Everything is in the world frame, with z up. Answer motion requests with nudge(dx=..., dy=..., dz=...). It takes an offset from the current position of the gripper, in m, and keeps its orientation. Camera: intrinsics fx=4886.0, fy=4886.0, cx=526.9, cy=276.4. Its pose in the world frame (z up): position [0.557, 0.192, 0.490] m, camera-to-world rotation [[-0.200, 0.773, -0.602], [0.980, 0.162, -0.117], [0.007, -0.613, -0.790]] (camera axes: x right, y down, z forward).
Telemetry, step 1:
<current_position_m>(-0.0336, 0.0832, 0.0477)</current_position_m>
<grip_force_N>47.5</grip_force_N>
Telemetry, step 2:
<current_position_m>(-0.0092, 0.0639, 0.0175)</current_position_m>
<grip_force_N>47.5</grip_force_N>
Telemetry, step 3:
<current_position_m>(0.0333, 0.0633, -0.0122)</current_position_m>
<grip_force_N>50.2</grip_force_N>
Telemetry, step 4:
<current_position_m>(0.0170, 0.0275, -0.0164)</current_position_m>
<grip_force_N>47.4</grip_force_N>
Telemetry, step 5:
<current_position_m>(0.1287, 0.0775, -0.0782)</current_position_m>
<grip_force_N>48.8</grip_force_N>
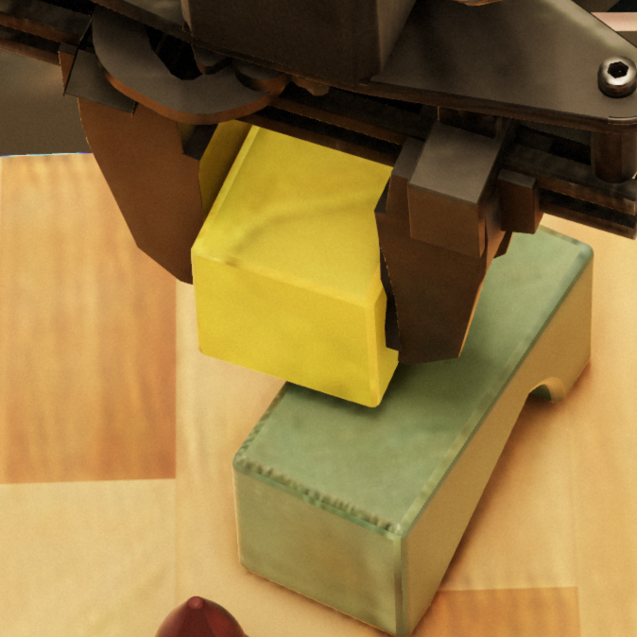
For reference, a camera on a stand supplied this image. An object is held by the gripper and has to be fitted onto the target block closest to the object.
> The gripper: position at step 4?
(0.0170, 0.0275, -0.0164)

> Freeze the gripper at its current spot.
nudge(dx=0.0000, dy=0.0000, dz=0.0000)
